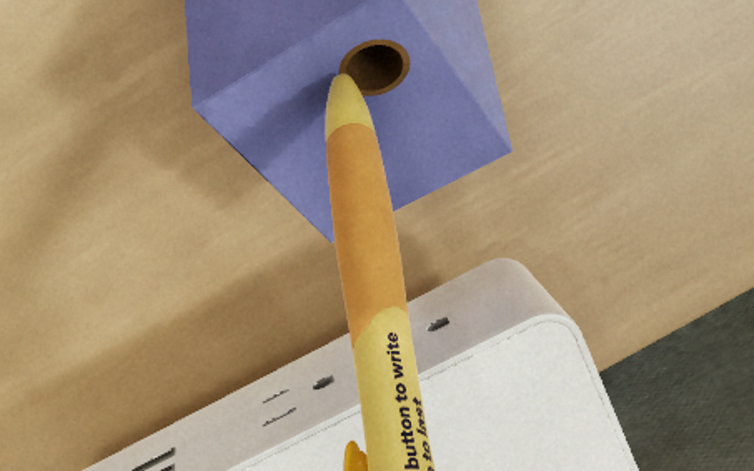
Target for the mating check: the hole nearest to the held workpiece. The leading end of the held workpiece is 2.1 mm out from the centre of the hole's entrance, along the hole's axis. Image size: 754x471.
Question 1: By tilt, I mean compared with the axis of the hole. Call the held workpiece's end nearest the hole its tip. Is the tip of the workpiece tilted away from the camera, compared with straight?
Yes
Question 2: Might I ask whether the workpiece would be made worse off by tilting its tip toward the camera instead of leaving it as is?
No
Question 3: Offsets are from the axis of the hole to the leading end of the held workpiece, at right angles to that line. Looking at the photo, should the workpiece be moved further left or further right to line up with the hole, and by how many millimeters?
Further right, 6.5 mm
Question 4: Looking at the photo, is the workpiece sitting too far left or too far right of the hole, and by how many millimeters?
Too far left, 6.5 mm
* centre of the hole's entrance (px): (374, 68)
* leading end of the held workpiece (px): (341, 81)
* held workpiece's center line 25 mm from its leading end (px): (356, 177)
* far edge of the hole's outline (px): (377, 90)
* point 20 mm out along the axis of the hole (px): (387, 146)
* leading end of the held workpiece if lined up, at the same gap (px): (375, 76)
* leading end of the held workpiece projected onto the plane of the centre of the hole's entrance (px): (340, 73)
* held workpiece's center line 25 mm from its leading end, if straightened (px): (357, 180)
